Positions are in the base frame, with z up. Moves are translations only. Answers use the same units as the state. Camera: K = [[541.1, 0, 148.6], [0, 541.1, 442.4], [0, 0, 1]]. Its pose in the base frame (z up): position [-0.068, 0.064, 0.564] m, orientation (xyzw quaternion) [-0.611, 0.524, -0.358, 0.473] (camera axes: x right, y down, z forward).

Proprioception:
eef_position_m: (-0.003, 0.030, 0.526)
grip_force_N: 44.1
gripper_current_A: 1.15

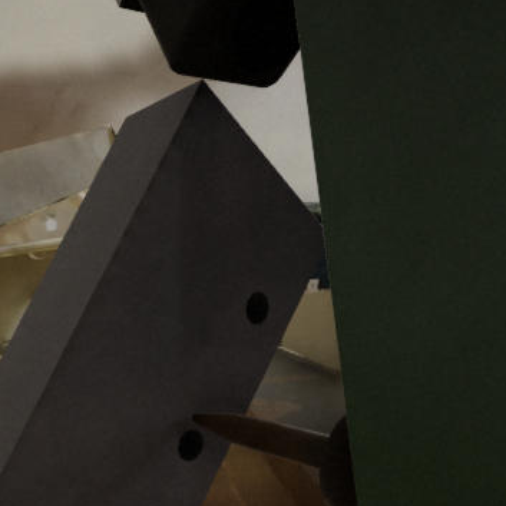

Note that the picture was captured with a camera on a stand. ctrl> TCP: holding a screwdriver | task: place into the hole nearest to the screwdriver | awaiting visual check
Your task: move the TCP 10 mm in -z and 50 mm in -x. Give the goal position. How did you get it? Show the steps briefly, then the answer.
Now at (-0.003, 0.030, 0.526)
Move by (-0.050, 0.000, -0.010)
x: -0.003 - 0.050 = -0.053
y: 0.030 + 0.000 = 0.030
z: 0.526 - 0.010 = 0.516
Answer: (-0.053, 0.030, 0.516)
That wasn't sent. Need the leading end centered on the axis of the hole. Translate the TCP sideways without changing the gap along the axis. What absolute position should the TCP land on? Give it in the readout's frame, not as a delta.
(-0.003, 0.030, 0.520)
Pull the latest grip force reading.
44.1 N
